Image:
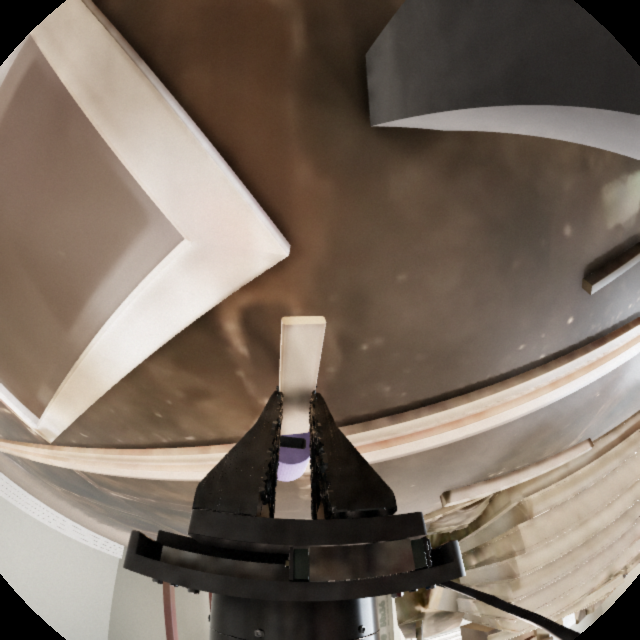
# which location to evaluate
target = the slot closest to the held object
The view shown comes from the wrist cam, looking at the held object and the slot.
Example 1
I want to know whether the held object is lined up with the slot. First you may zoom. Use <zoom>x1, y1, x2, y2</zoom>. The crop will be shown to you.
<zoom>210, 330, 360, 480</zoom>
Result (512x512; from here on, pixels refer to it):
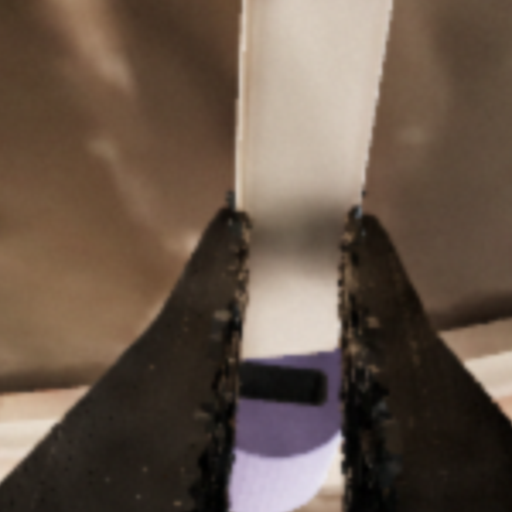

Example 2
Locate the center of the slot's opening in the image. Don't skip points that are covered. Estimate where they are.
(271, 383)

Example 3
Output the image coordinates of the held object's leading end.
(284, 341)

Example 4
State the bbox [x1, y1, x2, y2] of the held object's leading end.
[232, 324, 337, 359]

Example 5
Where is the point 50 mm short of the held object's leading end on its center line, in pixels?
(302, 146)

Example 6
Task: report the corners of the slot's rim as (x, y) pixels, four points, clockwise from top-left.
(221, 359), (323, 371), (323, 405), (218, 394)

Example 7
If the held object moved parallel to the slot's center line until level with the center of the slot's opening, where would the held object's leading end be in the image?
(270, 395)

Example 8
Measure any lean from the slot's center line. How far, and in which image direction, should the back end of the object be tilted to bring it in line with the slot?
5° to the right

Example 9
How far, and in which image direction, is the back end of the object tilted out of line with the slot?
5° to the left

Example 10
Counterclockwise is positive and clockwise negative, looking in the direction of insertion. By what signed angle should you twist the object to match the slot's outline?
-11°

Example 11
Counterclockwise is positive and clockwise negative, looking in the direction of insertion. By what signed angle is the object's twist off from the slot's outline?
+11°

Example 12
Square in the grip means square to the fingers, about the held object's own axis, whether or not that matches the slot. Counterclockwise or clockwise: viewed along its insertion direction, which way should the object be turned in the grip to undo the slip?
It should be turned clockwise in the grip.

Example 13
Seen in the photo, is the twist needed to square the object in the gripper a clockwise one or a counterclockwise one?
It's a clockwise twist.

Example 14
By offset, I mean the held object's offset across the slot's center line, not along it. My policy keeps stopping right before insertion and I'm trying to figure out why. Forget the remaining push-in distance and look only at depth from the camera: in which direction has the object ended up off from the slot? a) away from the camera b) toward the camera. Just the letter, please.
b

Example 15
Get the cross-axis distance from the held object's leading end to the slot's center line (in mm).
2.8 mm
